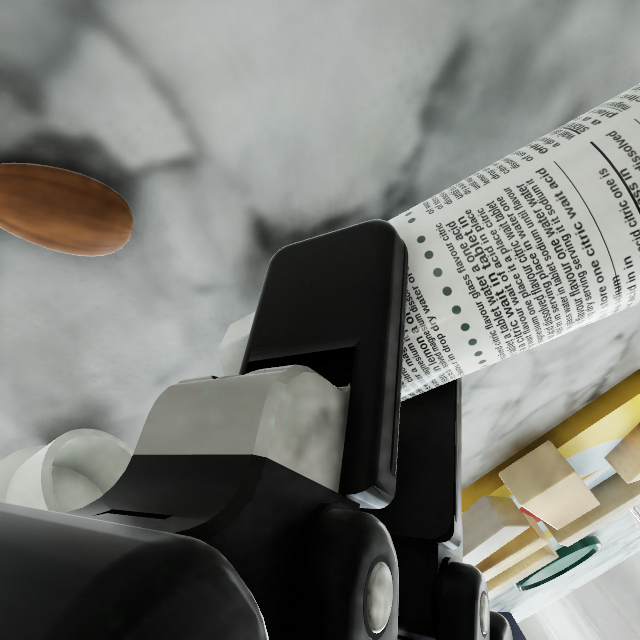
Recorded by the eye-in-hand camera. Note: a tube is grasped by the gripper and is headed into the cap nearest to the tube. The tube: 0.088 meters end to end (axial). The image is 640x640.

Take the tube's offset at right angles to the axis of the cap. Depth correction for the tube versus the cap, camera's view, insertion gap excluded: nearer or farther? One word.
nearer

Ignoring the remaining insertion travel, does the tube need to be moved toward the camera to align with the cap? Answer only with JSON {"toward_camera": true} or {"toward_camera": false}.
{"toward_camera": true}

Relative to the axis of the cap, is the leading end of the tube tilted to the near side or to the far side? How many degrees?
Far side, 10.1°

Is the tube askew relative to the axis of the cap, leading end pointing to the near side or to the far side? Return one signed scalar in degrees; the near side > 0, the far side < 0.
-10.1

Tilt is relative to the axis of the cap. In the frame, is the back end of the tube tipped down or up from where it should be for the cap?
down

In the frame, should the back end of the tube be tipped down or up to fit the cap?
up

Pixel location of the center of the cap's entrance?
(108, 490)

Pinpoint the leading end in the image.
(257, 380)

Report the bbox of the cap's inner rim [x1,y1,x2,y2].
[50, 435, 155, 553]

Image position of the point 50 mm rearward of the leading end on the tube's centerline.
(512, 258)

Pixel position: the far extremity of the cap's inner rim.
(141, 466)

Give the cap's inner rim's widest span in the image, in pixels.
127 px

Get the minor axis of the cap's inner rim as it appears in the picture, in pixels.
93 px

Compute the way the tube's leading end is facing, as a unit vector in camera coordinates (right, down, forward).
[-0.86, 0.43, 0.28]

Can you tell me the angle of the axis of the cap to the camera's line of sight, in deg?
51.7°

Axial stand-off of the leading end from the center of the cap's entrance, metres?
0.037 m

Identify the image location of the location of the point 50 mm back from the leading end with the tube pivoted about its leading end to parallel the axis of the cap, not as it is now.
(473, 219)

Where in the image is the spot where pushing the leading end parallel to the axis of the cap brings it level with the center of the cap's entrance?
(113, 487)
